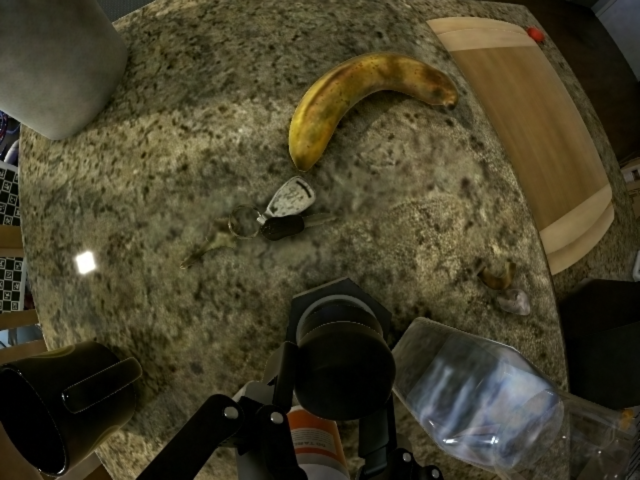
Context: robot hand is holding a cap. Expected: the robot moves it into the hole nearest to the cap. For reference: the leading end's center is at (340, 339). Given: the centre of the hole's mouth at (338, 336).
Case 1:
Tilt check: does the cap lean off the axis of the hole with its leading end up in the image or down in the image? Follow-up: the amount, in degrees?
26° up
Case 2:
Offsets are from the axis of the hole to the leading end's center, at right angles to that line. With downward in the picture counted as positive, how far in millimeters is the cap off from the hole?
-3.6 mm
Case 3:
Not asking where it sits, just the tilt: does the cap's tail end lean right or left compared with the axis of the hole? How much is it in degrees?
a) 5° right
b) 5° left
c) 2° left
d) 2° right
b
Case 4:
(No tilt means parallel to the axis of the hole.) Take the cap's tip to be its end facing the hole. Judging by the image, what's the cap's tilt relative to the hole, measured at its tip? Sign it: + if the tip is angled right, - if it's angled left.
5°
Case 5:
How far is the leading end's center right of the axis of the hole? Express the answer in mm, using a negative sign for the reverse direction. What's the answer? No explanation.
-1.7
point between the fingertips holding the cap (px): (332, 372)
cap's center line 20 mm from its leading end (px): (342, 363)
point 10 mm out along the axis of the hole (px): (340, 339)
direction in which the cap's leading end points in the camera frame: [0.03, -0.34, 0.94]
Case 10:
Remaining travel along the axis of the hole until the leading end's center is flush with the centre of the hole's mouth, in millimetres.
Unclear when looking along the axis: probably 17 to 38 mm. A look from the side would help.
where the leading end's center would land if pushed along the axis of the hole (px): (335, 330)
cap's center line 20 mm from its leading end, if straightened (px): (346, 348)
